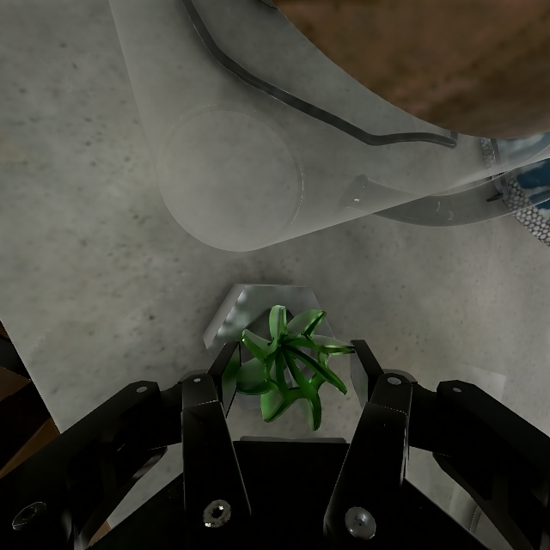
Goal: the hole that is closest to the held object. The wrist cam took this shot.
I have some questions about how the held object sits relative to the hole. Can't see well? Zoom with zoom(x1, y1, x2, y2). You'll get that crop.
zoom(200, 250, 370, 420)
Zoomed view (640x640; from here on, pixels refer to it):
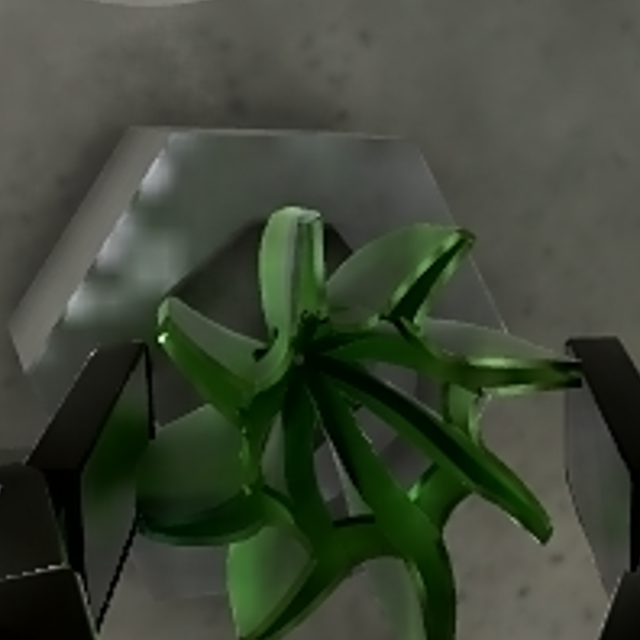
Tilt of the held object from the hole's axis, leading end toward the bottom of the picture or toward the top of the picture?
down
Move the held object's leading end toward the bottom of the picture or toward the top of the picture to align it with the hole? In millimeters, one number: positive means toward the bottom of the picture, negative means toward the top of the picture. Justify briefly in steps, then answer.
Leading end at (299, 359), hole at (291, 361)
Gap along the axis ≈ 3.1 mm
Pushed straight in, it lands at (293, 354)
Its miss has a component of 6.1 px toward the top of the picture
Scale that way ≈ 5.7 px/mm
Offset = 6.1 / 5.7 = 1.1 mm
=> +1.1
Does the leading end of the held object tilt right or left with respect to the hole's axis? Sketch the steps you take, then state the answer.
Leading end at (299, 359)
50 mm back along its center line: (370, 445)
If it were straight, that would be at (435, 456)
The difference has a component of 62.2 px left
At about 7.28 px/mm, that's 62.2 / 7.28 = 8.5 mm
Its back end leans asin(8.5 / 50) = 10° that way, so its leading end points right
=> right
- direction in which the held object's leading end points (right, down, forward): [-0.16, 0.04, 0.99]
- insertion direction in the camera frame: [-0.33, 0.00, 0.95]
